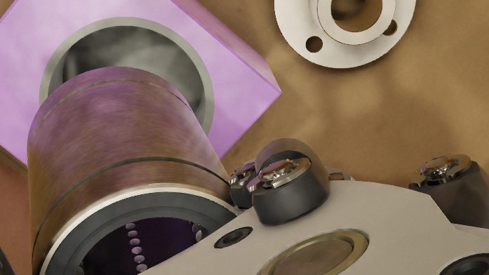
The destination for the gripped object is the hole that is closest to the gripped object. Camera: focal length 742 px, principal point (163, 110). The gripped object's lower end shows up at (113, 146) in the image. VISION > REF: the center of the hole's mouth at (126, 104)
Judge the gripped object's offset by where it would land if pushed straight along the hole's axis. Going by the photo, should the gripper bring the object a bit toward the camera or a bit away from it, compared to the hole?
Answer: A bit toward the camera, 4.2 mm.
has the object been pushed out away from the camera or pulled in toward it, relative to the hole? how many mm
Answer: pushed out away from the camera, 4.2 mm
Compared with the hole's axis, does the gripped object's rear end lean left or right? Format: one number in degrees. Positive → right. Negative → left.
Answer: 14
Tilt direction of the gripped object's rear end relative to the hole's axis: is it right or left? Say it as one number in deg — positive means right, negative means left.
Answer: 14
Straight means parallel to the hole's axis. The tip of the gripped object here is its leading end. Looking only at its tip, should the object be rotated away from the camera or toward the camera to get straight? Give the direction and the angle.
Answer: Away from the camera, 4°
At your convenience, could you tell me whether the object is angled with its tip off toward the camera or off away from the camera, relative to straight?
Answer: Toward
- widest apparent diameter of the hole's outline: 158 px
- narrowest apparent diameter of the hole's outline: 151 px
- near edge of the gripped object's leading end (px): (138, 67)
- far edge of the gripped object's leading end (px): (91, 218)
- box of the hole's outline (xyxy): [47, 25, 205, 178]
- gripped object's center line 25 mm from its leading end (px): (125, 187)
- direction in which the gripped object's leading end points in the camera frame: [-0.19, -0.40, 0.90]
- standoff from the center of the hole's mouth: 32.9 mm
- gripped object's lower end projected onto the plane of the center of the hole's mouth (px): (122, 115)
